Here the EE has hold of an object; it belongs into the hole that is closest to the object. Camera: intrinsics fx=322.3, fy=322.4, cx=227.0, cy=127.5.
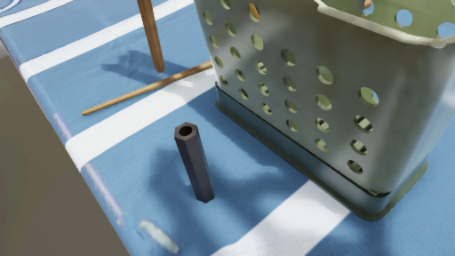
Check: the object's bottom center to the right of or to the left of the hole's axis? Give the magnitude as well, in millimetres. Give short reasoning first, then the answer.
Bottom at (160, 71), hole at (185, 130)
Gap along the axis ≈ 34.3 mm
Pushed straight in, it lands at (181, 133)
Its miss has a component of 4.3 px to the left
Scale that way ≈ 2.23 px/mm
Offset = 4.3 / 2.23 = 1.9 mm
So: left, 1.9 mm

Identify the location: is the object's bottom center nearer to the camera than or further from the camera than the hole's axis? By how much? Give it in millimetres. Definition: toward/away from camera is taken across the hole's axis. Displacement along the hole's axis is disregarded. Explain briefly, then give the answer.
Bottom at (160, 71), hole at (185, 130)
Gap along the axis ≈ 34.3 mm
Pushed straight in, it lands at (181, 133)
Its miss has a component of 0.8 px nearer to the camera
Scale that way ≈ 1.56 px/mm
Offset = 0.8 / 1.56 = 0.5 mm
So: nearer, 0.5 mm
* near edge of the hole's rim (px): (187, 135)
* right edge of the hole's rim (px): (192, 128)
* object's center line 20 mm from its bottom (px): (149, 21)
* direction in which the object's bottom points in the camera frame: [0.05, 0.70, 0.71]
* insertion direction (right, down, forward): [0.12, 0.68, 0.72]
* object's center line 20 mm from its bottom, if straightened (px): (144, 22)
